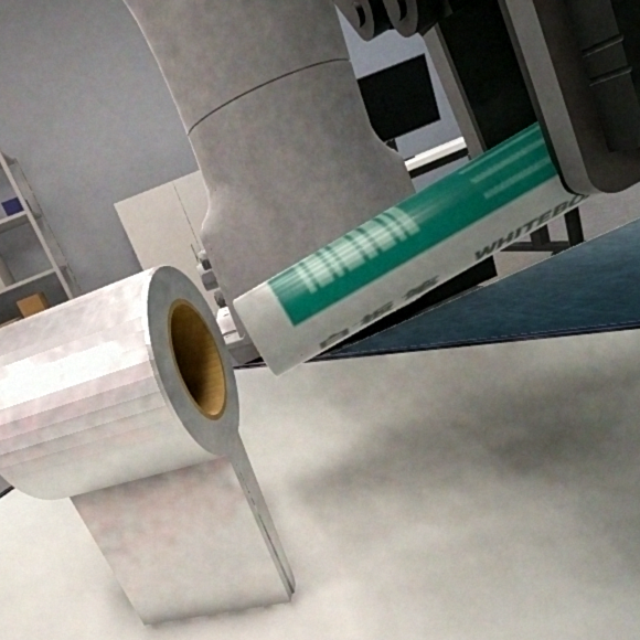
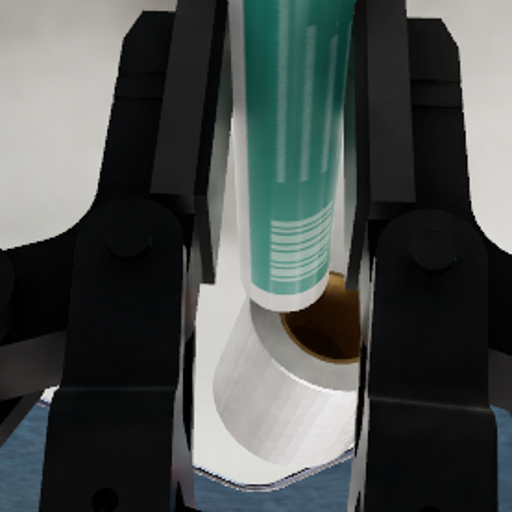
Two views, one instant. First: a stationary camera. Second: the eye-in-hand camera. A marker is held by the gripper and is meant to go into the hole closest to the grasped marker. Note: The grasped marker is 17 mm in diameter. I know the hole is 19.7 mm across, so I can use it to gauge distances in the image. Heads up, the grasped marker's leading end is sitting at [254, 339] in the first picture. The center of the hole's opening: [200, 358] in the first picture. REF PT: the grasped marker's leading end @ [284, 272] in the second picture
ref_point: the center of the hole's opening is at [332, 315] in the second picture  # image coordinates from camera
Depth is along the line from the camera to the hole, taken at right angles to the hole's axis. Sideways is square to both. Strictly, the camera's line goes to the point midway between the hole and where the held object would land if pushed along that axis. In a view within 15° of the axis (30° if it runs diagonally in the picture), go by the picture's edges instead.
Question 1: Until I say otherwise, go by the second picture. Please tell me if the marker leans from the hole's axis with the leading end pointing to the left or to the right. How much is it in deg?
Right, 10°
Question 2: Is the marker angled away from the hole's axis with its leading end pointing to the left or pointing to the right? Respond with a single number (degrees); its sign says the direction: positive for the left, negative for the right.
-10
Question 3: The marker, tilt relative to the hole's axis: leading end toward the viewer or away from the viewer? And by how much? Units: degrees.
Away, 13°
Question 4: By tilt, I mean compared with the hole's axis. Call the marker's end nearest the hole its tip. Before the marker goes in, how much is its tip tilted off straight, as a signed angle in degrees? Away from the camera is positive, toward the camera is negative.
+13°
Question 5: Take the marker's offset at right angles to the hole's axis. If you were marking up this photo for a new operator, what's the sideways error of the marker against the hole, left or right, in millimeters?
Left, 12.0 mm
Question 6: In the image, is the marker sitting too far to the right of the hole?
No
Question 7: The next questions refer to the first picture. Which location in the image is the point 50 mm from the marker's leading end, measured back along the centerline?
[488, 203]
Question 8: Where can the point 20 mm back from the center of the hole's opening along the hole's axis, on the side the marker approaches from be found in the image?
[311, 322]
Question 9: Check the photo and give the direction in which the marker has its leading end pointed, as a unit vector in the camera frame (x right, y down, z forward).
[-0.86, 0.50, 0.08]
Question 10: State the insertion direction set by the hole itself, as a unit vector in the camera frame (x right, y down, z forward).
[-0.92, 0.29, 0.27]
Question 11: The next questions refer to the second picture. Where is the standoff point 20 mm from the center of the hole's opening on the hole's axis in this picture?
[364, 257]
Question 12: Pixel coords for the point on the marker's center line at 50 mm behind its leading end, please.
[288, 122]
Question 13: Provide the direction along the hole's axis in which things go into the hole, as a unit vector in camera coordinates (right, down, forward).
[-0.22, 0.61, 0.76]
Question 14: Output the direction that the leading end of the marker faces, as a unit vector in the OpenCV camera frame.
[0.03, 0.51, 0.86]
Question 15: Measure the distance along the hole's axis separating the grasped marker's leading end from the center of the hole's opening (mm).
7.1 mm
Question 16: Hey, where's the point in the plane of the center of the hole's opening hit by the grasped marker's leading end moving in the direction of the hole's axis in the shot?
[274, 293]
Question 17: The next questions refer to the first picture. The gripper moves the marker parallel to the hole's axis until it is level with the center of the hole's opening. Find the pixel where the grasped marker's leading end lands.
[220, 350]
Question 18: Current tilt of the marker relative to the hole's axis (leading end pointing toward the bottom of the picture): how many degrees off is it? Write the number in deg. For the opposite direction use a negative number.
+12
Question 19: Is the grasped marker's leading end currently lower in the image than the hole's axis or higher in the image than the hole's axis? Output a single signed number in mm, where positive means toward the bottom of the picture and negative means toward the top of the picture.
-0.2
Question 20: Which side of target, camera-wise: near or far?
Far.
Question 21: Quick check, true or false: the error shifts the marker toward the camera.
False
